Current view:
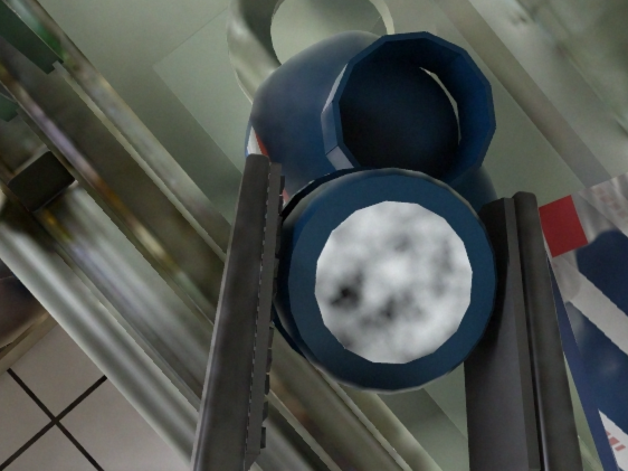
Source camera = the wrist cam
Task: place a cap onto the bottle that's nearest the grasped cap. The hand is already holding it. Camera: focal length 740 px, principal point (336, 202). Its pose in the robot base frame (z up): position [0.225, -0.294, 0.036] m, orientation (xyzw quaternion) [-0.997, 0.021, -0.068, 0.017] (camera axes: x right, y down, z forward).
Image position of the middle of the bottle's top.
(415, 114)
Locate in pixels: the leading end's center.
(362, 270)
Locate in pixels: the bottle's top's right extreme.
(496, 116)
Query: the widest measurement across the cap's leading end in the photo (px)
206
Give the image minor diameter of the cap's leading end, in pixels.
198
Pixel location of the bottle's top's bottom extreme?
(415, 198)
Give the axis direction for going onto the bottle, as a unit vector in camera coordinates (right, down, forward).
[-0.14, 0.04, 0.99]
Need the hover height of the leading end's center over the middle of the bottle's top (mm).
4.4
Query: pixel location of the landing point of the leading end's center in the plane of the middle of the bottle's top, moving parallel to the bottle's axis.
(358, 268)
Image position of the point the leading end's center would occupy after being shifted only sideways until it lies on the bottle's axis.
(420, 111)
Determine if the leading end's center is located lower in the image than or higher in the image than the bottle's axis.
lower
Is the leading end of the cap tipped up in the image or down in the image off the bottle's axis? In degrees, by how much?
2° up
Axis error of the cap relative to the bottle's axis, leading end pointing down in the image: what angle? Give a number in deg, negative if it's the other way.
-2
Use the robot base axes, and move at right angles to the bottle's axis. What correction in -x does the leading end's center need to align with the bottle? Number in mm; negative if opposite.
-13.8
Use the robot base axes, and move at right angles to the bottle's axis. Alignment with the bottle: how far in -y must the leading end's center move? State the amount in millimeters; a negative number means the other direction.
-32.3
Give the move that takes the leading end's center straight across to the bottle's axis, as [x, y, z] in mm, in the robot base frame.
[13.8, 32.3, 0.0]
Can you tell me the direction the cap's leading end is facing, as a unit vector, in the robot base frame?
[-0.05, 0.03, -1.00]
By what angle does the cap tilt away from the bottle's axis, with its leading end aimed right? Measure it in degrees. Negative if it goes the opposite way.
-3
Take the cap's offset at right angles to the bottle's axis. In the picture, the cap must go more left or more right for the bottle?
More right
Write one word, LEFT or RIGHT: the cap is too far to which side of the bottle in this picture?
LEFT
